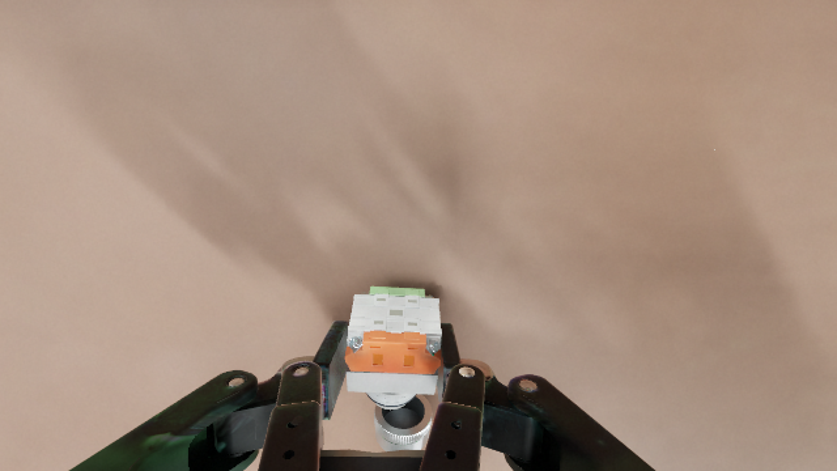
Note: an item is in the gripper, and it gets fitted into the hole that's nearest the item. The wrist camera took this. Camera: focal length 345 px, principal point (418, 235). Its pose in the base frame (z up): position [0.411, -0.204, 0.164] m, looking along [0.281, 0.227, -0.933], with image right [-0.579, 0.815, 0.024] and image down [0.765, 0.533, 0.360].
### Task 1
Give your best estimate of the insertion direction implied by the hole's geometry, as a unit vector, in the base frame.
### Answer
[0.85, 0.53, 0.00]
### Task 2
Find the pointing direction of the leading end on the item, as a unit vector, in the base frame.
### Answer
[0.83, 0.50, -0.26]
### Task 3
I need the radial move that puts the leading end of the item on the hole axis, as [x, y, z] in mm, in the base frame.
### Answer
[-3.4, 5.5, 2.1]
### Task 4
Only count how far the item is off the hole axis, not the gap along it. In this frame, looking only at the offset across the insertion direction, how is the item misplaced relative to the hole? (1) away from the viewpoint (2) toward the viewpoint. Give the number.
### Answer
1
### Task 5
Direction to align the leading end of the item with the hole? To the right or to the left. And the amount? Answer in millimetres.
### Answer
right, 6.5 mm
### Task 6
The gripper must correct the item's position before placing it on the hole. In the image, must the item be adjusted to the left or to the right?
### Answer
To the right
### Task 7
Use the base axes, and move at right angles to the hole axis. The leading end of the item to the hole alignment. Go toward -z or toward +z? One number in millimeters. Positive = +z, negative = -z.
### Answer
2.1
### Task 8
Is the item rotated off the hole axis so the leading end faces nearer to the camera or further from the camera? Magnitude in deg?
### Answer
further, 14.9°
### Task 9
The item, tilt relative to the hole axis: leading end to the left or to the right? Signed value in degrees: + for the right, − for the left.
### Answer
-1.1
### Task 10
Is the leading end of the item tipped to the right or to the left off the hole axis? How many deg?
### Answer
left, 1.1°
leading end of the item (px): (391, 388)
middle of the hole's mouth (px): (403, 410)
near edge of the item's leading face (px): (389, 410)
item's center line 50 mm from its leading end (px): (395, 320)
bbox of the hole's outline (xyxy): [381, 393, 424, 429]
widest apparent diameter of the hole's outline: 43 px
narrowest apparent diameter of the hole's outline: 36 px
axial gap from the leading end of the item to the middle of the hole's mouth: 11.2 mm
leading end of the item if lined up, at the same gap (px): (404, 392)
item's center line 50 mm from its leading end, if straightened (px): (395, 300)
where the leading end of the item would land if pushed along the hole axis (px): (390, 406)
